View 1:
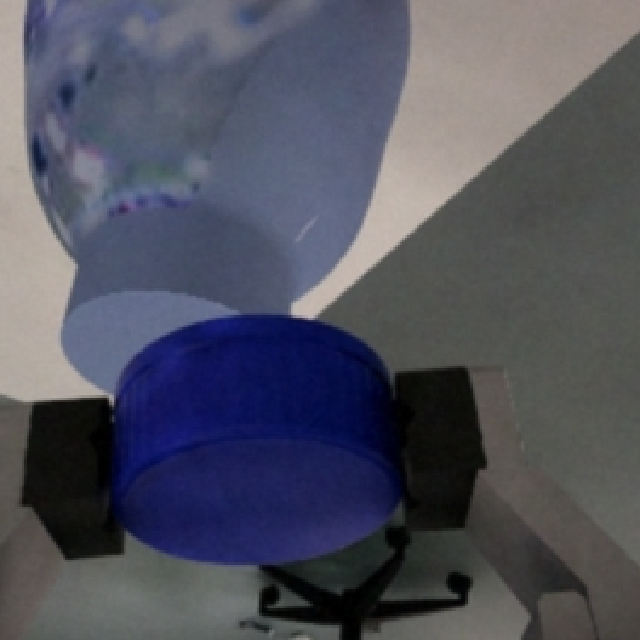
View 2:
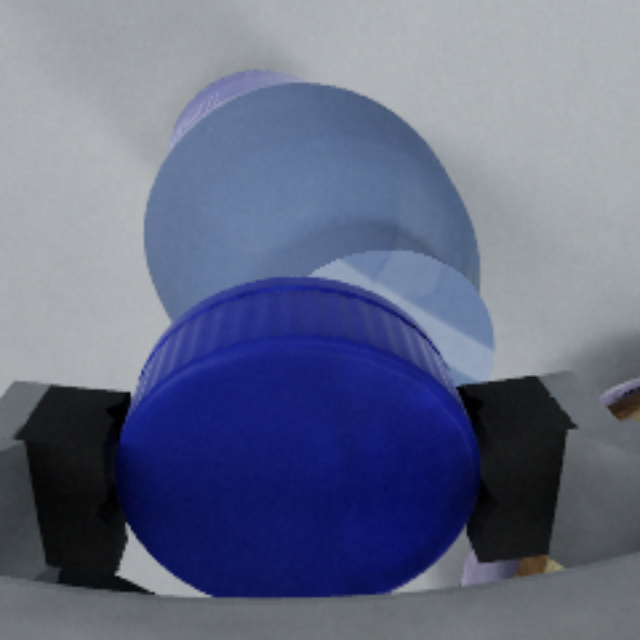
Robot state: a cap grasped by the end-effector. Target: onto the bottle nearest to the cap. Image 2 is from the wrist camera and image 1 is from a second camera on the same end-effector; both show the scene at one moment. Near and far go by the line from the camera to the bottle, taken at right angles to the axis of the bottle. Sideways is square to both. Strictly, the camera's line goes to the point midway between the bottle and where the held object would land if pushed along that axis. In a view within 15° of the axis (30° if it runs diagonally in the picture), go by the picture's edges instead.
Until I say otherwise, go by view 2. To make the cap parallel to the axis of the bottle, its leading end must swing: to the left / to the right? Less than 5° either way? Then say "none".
Left
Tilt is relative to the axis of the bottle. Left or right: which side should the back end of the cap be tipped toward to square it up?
Right
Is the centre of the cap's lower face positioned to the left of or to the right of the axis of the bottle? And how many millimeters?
13.6 mm left
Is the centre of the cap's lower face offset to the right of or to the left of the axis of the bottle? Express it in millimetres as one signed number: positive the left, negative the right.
13.6
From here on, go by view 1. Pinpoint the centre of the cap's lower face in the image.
(254, 399)
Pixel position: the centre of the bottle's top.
(173, 358)
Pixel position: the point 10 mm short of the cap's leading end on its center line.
(258, 458)
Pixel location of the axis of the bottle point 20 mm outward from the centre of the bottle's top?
(156, 473)
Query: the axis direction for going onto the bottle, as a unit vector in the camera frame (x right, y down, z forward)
[0.06, -0.84, 0.54]
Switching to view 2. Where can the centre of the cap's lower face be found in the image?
(294, 417)
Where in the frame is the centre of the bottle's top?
(381, 363)
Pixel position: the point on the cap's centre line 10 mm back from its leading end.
(296, 458)
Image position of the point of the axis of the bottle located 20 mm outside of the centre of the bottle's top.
(424, 428)
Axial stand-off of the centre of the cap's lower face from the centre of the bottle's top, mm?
8.9 mm
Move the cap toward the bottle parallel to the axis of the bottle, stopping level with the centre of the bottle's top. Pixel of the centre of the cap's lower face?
(285, 388)
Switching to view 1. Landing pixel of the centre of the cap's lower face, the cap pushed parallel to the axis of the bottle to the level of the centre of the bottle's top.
(259, 350)
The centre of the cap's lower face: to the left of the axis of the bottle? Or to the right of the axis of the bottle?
Right
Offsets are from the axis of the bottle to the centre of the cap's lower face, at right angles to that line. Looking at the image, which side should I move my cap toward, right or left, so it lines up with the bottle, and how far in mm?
Left, 12.8 mm
